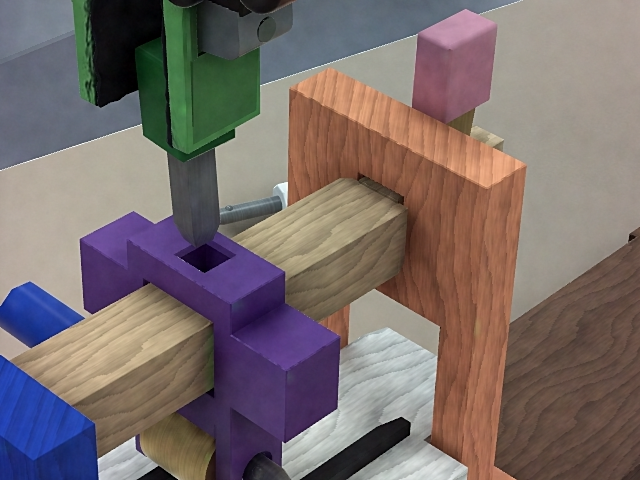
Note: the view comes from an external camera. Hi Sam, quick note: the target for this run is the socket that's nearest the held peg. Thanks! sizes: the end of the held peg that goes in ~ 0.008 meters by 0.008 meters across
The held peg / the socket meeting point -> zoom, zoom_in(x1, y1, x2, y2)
zoom_in(110, 130, 280, 300)
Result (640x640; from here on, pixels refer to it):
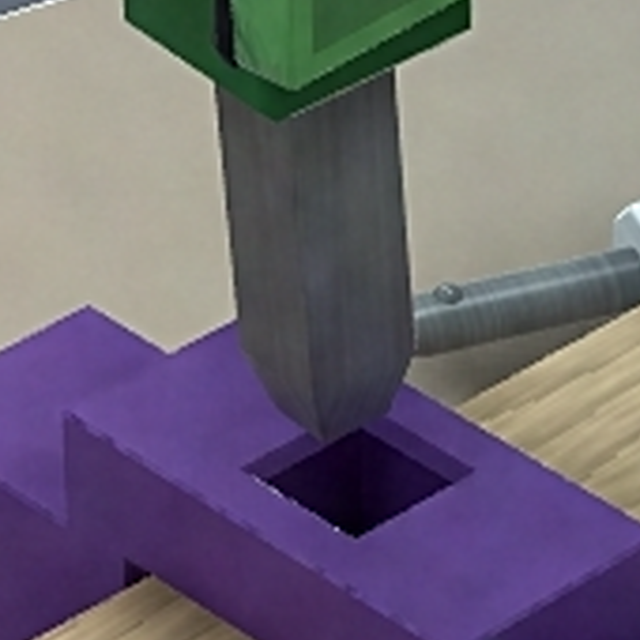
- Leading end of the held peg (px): (333, 412)
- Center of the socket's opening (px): (358, 470)
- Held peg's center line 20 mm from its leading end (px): (310, 146)
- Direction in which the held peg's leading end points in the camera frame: [0.03, 0.80, 0.60]
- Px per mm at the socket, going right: 16.0
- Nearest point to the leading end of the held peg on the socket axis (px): (357, 398)
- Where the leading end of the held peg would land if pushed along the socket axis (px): (335, 484)
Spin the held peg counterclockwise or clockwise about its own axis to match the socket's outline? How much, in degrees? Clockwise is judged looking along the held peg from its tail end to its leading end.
Counterclockwise, 6°
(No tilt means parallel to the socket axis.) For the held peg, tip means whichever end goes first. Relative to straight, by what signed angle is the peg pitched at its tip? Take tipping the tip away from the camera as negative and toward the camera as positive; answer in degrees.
-2°
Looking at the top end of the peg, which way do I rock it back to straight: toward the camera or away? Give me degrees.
Away from the camera, 2°
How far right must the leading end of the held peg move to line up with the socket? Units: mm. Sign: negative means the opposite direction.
1
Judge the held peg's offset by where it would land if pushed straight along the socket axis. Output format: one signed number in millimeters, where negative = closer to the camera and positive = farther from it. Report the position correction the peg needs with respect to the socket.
2
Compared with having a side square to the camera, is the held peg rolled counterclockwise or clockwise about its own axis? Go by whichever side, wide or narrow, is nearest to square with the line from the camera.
Counterclockwise
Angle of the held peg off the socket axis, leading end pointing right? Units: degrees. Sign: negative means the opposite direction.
3
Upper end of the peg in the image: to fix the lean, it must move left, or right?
right
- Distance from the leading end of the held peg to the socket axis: 2 mm
